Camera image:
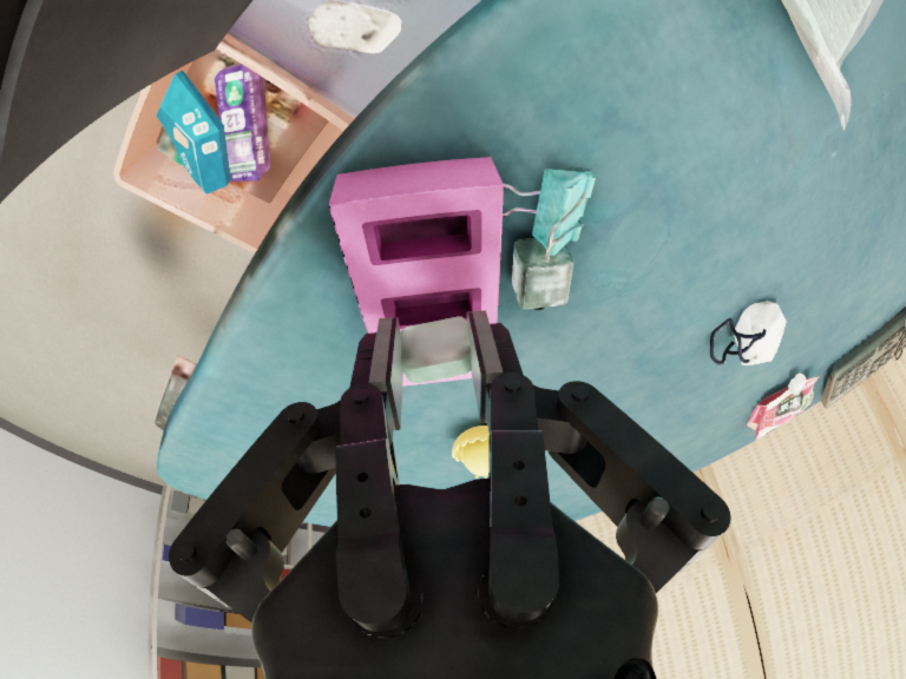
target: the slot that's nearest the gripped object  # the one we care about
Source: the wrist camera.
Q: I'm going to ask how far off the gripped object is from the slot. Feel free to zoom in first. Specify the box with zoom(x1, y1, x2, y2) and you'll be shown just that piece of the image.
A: zoom(320, 260, 480, 420)
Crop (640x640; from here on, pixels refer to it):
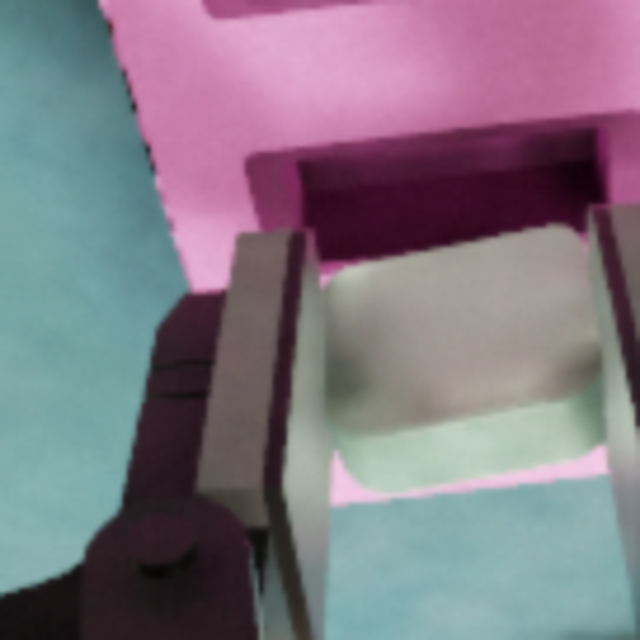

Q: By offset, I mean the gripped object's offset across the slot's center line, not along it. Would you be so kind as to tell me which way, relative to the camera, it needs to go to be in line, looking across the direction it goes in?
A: Toward the camera

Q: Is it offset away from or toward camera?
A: Away

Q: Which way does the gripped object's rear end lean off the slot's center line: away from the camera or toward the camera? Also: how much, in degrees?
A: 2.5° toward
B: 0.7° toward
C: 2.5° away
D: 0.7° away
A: A

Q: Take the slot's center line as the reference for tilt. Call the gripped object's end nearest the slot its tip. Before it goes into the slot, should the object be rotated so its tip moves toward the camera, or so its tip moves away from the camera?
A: It should be rotated so its tip moves toward the camera.

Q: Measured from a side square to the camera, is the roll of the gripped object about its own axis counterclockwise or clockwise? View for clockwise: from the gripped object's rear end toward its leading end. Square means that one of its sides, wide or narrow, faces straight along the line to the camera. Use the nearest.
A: Counterclockwise

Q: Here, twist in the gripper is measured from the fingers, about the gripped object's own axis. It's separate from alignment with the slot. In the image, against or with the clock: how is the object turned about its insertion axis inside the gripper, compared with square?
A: against the clock

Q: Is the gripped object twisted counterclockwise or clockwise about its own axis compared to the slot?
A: Counterclockwise

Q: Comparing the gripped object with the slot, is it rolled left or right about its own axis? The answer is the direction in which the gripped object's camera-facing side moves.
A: Left
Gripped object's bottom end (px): (458, 278)
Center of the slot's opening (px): (450, 197)
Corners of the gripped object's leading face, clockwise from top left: (321, 272), (577, 219), (592, 284), (347, 333)
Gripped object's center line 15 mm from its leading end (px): (468, 395)
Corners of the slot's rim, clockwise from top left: (279, 162), (608, 125), (610, 231), (304, 266)
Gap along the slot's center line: 8.3 mm
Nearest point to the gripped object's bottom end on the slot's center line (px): (456, 258)
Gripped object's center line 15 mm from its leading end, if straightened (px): (470, 399)
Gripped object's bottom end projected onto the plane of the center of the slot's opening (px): (452, 217)
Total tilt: 2.6°
